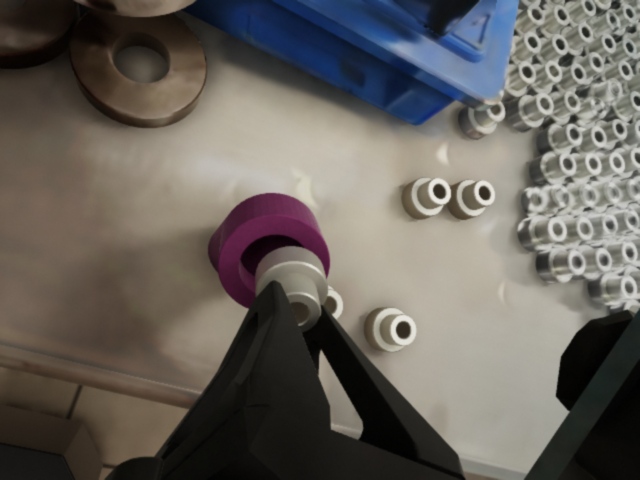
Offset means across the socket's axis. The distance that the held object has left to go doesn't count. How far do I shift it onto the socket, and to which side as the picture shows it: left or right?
5.8 mm to the left
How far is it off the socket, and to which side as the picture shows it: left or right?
5.8 mm to the right
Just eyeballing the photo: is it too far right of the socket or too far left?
It's too far right.
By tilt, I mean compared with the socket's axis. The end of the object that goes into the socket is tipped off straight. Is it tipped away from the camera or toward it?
toward
